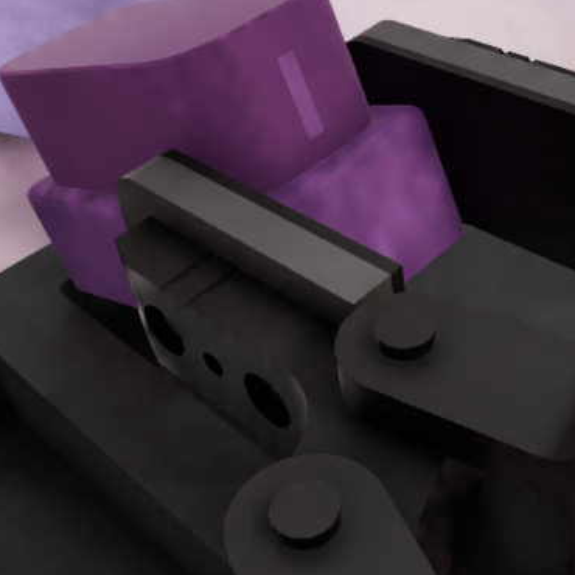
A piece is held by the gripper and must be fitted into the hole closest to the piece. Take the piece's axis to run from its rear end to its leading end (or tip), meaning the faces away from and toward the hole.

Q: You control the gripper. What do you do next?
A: Swing the piece's rear end 11° right and 15° to the near side, pivoting on its leading end. Then push it straight in.
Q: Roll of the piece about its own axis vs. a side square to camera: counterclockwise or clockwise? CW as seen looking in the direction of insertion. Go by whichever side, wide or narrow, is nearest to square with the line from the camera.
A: Counterclockwise
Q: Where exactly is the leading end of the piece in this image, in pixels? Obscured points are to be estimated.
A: (250, 262)
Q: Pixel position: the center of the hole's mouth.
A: (265, 319)
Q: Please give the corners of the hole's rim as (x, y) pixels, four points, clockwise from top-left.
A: (54, 287), (217, 189), (509, 355), (335, 507)
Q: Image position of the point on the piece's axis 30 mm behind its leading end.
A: (164, 74)
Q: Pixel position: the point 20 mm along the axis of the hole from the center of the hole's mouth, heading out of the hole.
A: (242, 215)
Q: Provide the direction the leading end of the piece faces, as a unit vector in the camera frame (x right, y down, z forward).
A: [0.34, 0.84, 0.43]
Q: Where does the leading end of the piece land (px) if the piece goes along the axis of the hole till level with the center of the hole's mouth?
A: (263, 317)
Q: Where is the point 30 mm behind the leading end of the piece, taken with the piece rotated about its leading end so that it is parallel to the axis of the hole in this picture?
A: (209, 82)
